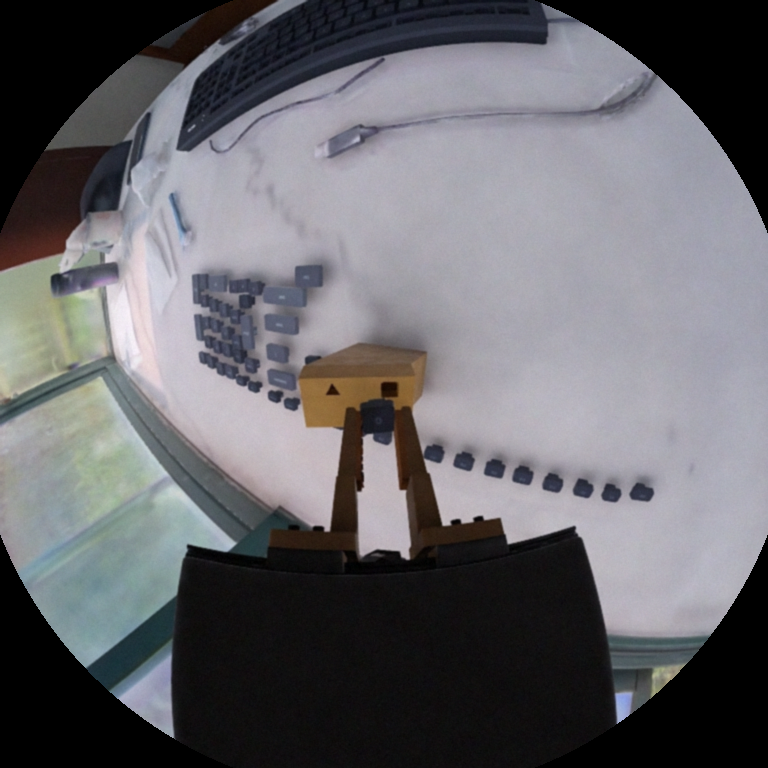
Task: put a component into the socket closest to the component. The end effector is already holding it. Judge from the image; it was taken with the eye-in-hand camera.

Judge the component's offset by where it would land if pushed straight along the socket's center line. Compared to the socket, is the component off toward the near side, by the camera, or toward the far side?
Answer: Toward the near side, 2.0 mm.
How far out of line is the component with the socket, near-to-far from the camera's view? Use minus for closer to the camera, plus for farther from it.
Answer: -2.0 mm
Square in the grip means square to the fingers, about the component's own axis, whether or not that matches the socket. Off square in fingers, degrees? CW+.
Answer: -7°
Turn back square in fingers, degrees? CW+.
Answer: +7°
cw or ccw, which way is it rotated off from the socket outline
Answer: ccw
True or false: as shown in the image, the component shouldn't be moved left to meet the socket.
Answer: True
